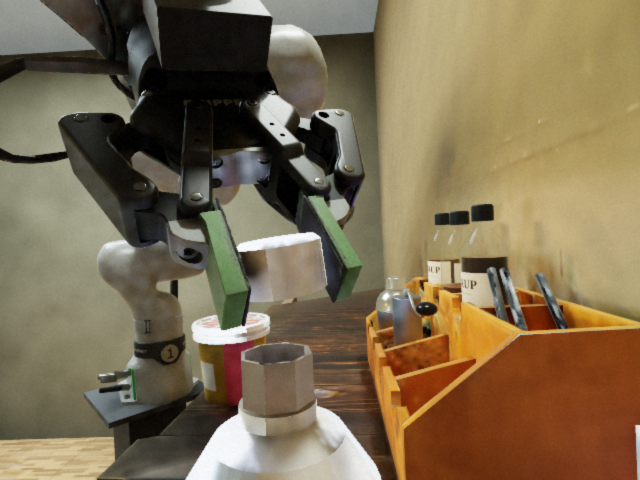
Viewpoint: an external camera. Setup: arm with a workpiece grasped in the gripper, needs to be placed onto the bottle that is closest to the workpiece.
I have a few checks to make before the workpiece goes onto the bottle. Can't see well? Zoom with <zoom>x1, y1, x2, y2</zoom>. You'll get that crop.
<zoom>170, 190, 370, 390</zoom>
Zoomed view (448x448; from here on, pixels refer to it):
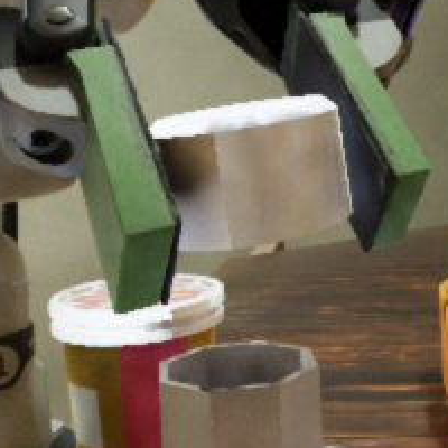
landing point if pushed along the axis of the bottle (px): (264, 352)
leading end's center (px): (258, 225)
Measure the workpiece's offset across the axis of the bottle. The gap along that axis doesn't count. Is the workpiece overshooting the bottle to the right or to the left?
right
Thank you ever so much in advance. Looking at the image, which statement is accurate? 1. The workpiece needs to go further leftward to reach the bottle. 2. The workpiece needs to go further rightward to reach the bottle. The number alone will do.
1
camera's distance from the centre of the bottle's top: 14.8 cm
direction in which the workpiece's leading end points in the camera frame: [0.15, 0.99, 0.08]
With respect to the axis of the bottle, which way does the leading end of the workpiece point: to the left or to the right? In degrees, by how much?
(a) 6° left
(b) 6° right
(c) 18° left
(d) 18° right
b
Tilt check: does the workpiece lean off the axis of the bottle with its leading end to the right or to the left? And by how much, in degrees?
right, 6°
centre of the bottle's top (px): (238, 363)
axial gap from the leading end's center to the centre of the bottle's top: 22.1 mm
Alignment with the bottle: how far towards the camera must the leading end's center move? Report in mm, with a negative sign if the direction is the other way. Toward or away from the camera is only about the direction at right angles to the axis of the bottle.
5.3
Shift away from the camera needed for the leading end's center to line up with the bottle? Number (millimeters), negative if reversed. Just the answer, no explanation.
-5.3
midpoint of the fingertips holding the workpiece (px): (280, 242)
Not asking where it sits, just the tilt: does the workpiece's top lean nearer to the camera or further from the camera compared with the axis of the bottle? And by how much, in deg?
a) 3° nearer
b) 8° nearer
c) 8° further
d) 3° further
a
